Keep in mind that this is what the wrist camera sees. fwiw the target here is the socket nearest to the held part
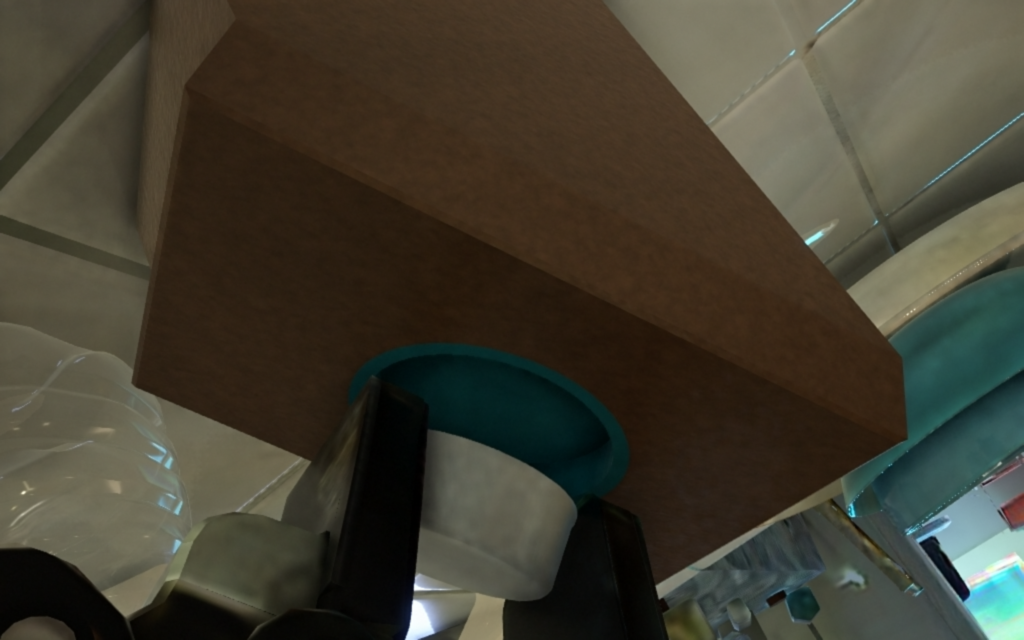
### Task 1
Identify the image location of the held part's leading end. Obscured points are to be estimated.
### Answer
(471, 479)
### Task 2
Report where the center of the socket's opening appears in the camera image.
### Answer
(486, 435)
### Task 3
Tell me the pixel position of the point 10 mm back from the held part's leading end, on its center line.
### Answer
(443, 554)
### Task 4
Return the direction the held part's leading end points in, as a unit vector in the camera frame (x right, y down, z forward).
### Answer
[0.32, -0.82, 0.47]
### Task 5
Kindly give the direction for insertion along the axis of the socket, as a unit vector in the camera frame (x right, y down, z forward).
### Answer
[0.22, -0.74, 0.63]
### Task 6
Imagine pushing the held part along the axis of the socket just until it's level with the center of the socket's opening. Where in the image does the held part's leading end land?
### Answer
(481, 446)
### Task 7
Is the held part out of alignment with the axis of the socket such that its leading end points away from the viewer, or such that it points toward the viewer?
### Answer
toward
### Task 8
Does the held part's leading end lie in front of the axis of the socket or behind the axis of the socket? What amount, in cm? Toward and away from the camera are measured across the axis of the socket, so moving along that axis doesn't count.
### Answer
behind, 0.30 cm
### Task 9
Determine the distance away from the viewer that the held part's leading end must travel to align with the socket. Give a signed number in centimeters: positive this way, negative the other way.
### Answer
-0.30
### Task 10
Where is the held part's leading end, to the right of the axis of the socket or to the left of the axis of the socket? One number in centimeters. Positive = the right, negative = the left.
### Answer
-0.02
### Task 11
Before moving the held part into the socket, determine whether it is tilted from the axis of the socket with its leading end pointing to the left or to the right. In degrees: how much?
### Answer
right, 4°
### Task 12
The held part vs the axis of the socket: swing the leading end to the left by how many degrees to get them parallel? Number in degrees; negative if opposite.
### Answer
+4
